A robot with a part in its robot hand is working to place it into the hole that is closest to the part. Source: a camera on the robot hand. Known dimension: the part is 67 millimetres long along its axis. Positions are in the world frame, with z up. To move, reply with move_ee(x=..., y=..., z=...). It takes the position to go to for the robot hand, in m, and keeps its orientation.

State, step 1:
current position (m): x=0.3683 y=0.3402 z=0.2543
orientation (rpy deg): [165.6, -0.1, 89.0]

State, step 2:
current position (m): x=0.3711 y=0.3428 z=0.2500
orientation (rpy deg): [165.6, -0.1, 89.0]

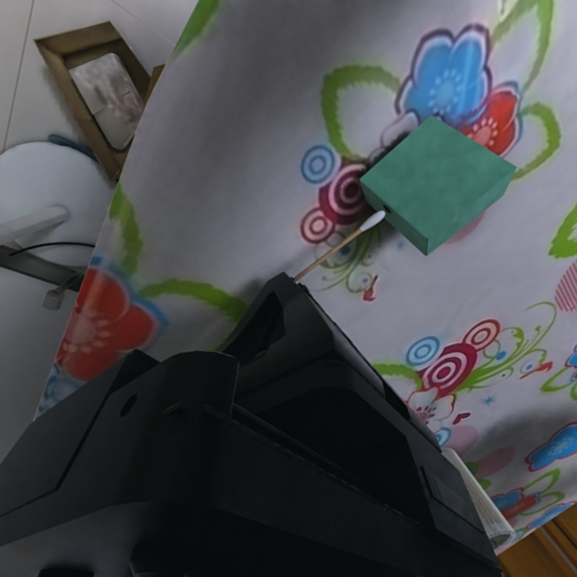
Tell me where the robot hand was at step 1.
x=0.3683 y=0.3402 z=0.2543
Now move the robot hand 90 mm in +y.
move_ee(x=0.3711, y=0.4328, z=0.2500)
